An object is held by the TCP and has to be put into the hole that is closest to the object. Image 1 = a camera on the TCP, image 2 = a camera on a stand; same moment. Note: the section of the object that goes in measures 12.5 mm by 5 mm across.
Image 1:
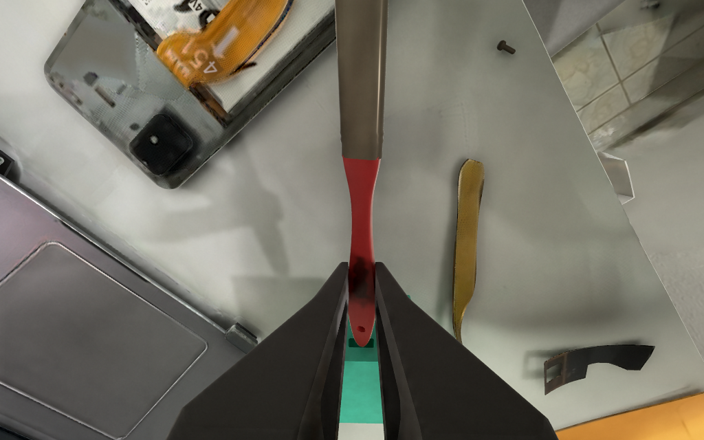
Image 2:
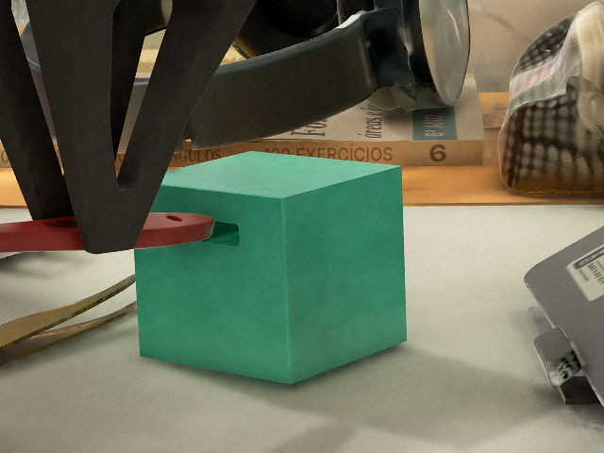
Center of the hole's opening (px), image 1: (361, 342)
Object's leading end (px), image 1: (362, 342)
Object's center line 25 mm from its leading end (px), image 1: (362, 309)
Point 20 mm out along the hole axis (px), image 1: (361, 312)
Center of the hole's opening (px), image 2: (219, 232)
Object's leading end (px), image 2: (210, 225)
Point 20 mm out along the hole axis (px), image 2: (165, 248)
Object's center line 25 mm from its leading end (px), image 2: (142, 230)
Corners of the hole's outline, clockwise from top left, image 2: (199, 219), (238, 224), (239, 246), (200, 241)
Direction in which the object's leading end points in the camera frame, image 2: [0.62, -0.04, 0.78]
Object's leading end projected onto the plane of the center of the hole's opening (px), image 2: (217, 224)
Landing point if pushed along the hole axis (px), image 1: (362, 346)
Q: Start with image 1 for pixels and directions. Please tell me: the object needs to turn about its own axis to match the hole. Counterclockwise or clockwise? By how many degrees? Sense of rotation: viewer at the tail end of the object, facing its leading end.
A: 14° counterclockwise
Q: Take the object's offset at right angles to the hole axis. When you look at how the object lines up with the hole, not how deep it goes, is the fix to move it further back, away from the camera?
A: Yes
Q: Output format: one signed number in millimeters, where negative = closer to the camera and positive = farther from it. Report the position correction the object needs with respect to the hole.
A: 2
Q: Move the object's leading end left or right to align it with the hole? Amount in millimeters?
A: 0 mm
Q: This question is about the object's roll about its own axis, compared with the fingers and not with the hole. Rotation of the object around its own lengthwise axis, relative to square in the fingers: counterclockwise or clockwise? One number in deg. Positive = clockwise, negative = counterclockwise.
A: 14
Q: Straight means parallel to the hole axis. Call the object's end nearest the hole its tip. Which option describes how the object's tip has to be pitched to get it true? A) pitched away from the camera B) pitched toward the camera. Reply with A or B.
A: B
